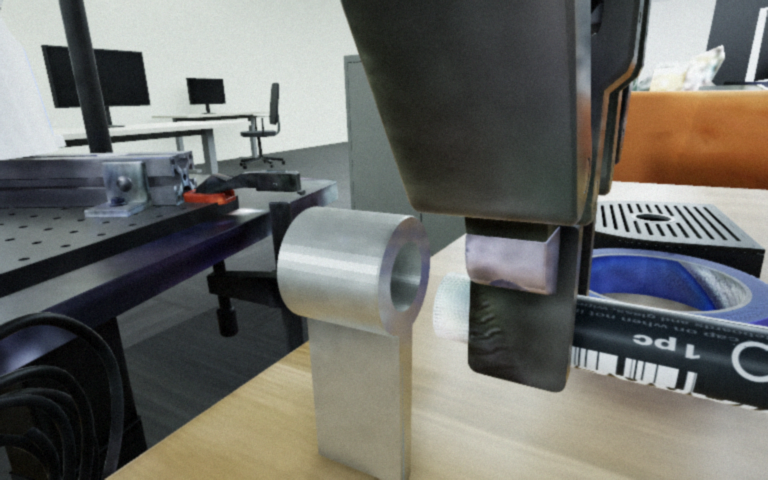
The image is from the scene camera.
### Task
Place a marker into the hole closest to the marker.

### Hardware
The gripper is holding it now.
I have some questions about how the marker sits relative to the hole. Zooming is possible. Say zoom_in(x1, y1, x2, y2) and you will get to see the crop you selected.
zoom_in(360, 60, 760, 460)
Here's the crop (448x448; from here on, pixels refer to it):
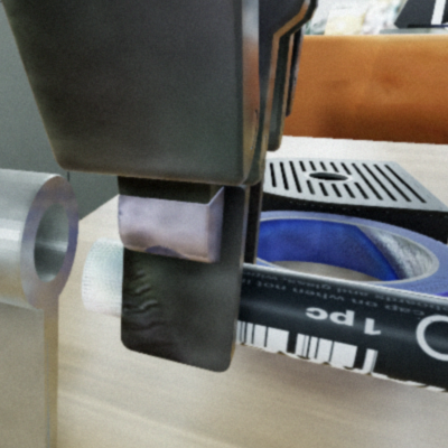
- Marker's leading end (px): (95, 273)
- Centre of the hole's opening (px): (52, 242)
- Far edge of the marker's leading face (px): (107, 275)
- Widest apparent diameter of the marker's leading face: 75 px
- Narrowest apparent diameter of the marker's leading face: 26 px
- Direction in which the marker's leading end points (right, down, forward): [-0.87, -0.12, 0.48]
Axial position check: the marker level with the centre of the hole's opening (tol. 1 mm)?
No
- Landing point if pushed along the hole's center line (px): (53, 265)
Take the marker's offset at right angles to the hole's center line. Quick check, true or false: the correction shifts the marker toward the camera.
True
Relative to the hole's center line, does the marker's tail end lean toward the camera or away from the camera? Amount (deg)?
0.8 degrees toward
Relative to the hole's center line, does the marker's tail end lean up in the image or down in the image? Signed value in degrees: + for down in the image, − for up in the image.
0.8
